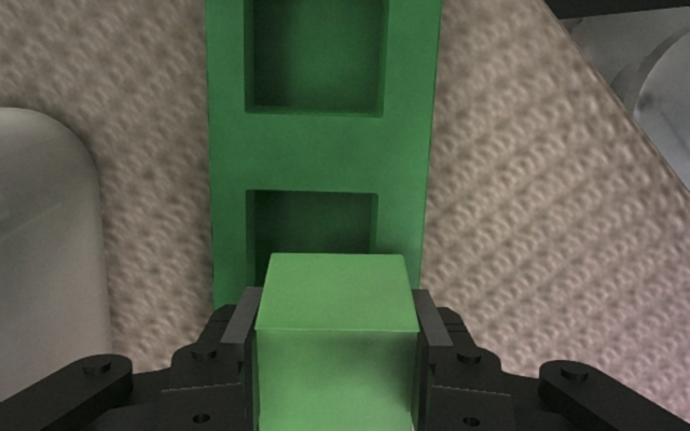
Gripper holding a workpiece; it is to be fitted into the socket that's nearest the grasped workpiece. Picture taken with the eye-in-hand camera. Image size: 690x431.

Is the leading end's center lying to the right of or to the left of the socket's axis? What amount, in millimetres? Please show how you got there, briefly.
Leading end at x=336, y=308, socket at x=310, y=253
Gap along the axis ≈ 9.1 mm
Pushed straight in, it lands at x=336, y=295
Its miss has a component of 25.9 px right
Scale that way ≈ 3.39 px/mm
Offset = 25.9 / 3.39 = 7.6 mm
So: Right, 7.6 mm
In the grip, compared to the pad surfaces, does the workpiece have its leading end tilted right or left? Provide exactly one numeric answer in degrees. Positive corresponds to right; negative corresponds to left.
0
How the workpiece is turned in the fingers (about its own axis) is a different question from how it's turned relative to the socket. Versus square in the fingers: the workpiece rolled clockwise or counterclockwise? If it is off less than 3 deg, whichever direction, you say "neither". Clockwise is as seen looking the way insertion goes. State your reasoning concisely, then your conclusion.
Across its leading end, its midline runs from x=272, y=308 to x=399, y=309
Square in the fingers, that would run from x=272, y=308 to x=399, y=309
So it's rolled about 0°
So: neither
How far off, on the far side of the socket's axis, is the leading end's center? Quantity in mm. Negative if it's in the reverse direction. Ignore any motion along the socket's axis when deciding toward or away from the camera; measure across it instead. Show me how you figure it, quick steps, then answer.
Leading end at x=336, y=308, socket at x=310, y=253
Gap along the axis ≈ 9.1 mm
Pushed straight in, it lands at x=336, y=295
Its miss has a component of 41.3 px to the far side
Scale that way ≈ 3.15 px/mm
Offset = 41.3 / 3.15 = 13.1 mm
So: 13.1
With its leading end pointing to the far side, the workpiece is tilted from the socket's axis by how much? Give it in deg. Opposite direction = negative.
-7
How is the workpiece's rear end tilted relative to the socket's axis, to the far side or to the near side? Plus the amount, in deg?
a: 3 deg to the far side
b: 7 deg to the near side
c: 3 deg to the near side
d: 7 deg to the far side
d
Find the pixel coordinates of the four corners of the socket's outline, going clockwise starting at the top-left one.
x=245, y=189, x=378, y=193, x=372, y=314, x=246, y=311
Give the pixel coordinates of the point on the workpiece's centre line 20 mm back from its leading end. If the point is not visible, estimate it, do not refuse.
x=336, y=352
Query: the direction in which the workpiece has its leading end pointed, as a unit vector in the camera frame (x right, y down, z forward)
[-0.01, -0.41, 0.91]
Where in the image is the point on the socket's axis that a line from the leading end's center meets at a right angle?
x=309, y=265
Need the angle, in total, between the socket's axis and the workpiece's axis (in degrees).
8 deg
